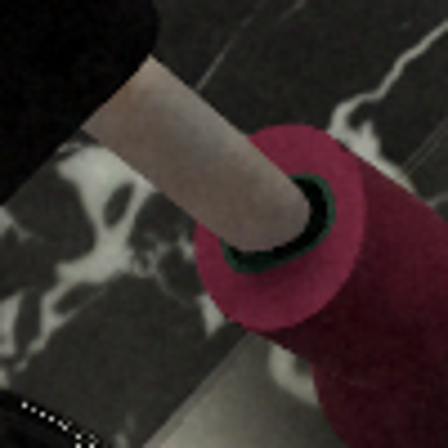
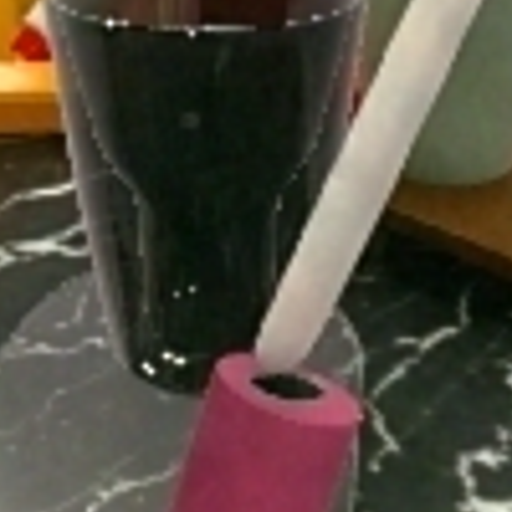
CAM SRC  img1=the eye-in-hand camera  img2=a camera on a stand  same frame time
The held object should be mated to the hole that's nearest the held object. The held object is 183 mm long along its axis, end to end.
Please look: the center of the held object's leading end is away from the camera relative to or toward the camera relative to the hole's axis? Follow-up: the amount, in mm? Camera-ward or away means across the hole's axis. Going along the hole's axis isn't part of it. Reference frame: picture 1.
3.9 mm toward

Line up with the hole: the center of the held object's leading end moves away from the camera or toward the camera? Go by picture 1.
away

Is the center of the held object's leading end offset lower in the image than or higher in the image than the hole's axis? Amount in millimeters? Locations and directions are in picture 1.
0.8 mm lower

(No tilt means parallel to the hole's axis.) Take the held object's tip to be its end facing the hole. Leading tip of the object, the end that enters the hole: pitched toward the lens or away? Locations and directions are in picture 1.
Toward the lens

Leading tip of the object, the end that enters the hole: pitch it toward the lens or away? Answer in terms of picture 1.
Away

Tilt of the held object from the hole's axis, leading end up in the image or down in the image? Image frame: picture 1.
down

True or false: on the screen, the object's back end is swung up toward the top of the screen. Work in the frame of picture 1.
True
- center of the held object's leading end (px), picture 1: x=285, y=235
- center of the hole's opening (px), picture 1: x=276, y=222
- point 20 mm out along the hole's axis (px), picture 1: x=200, y=176
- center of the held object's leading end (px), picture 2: x=272, y=368
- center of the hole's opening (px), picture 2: x=288, y=386
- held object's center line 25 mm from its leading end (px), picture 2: x=327, y=251
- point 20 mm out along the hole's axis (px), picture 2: x=321, y=287
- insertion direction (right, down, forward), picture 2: [-0.29, 0.94, 0.16]
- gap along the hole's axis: 2.3 mm
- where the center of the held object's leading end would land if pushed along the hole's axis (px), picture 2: x=269, y=379
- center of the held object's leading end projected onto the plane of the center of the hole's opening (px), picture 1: x=293, y=240

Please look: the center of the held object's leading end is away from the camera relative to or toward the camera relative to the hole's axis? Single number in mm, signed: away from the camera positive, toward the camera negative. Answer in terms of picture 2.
0.2

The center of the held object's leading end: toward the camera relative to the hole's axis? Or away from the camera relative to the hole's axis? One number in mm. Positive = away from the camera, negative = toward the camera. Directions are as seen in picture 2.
0.2
